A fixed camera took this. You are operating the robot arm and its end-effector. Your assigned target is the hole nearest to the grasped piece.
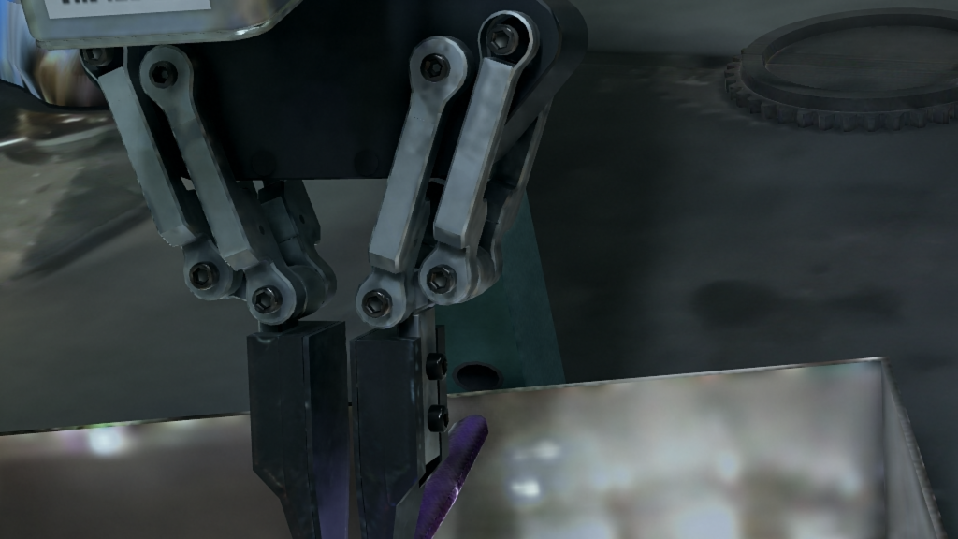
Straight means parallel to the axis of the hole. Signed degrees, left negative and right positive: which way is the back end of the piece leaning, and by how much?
-5°
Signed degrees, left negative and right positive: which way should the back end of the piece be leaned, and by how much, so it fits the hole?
+5°
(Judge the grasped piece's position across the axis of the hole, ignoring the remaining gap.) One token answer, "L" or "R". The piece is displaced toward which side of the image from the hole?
R
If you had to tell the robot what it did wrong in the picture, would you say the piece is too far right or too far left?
I'd say it's too far right.
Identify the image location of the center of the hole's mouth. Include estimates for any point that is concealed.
(477, 377)
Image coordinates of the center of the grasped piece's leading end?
(477, 418)
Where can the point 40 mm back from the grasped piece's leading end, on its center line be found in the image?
(426, 506)
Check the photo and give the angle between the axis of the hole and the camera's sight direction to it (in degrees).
31 degrees
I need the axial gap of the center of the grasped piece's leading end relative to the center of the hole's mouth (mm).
19 mm
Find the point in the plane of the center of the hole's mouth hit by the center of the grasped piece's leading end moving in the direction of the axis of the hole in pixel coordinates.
(492, 379)
